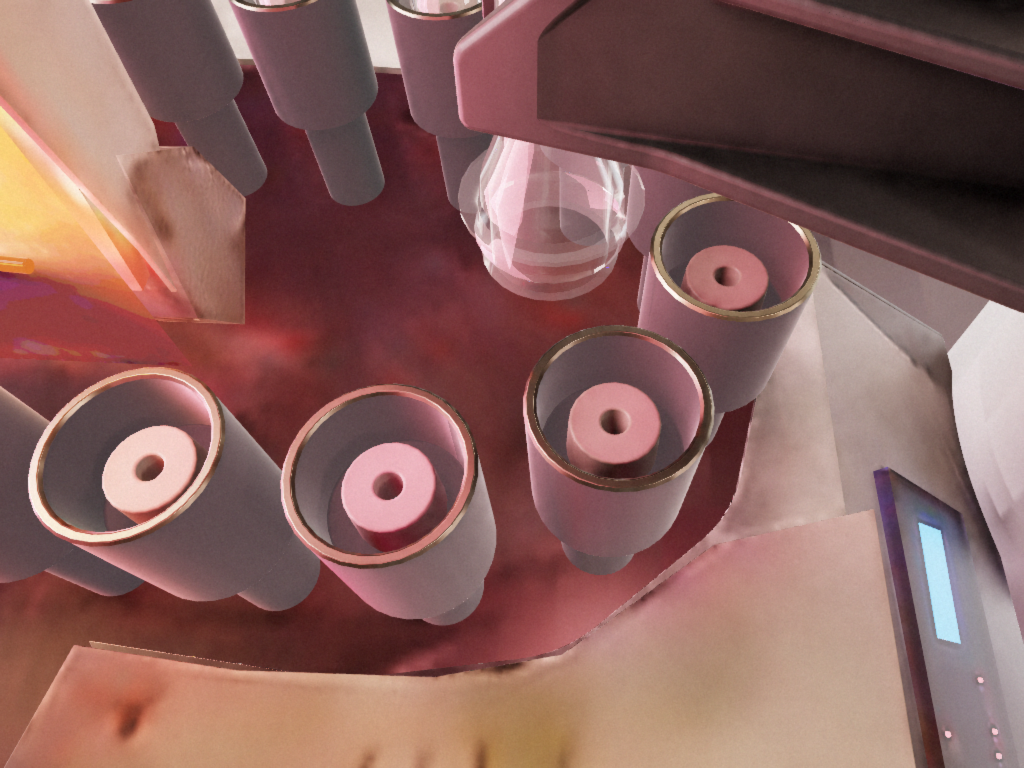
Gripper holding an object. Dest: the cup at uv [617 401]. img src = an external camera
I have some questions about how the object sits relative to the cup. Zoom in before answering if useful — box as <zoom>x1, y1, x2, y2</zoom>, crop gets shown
<zoom>360, 80, 820, 540</zoom>
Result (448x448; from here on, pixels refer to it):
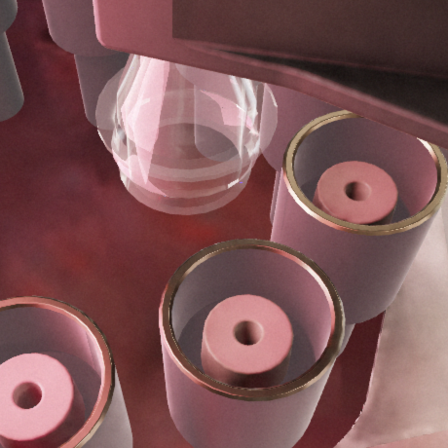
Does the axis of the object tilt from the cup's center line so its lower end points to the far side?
no
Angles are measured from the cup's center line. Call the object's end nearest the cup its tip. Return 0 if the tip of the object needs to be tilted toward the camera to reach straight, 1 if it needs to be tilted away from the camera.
1
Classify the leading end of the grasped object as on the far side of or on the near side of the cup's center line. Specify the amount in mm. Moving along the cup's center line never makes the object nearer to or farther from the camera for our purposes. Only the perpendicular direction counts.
16.5 mm to the far side
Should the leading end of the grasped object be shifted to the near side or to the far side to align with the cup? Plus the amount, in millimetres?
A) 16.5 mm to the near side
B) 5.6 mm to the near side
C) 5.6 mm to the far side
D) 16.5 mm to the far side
A
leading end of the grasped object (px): (184, 163)
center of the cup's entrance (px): (250, 313)
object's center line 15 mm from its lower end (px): (186, 103)
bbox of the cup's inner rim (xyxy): [170, 246, 331, 386]
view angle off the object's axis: 43 degrees
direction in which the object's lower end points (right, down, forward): [0.03, 0.53, 0.85]
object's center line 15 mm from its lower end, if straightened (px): (183, 105)
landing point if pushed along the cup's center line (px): (186, 245)
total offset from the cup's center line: 22.1 mm
